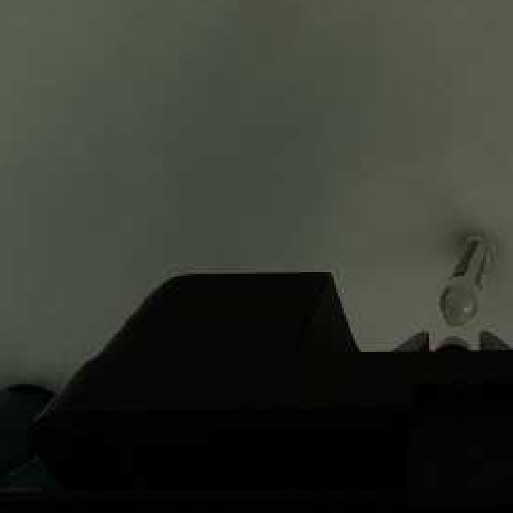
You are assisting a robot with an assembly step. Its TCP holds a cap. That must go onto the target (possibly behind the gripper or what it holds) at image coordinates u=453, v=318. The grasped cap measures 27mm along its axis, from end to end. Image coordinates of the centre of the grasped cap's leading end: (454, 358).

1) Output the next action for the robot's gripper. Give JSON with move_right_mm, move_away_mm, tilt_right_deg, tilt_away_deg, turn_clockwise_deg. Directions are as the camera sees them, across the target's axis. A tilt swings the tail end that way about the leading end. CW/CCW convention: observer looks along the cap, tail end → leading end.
{"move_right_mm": -4.2, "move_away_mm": -5.2, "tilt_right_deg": 0, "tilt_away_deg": 14, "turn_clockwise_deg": 0}

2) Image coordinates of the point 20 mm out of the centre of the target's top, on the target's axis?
(446, 343)

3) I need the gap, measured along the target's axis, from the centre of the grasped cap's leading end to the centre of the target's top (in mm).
19 mm

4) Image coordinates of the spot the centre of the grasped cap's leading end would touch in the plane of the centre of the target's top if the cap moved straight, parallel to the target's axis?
(460, 334)
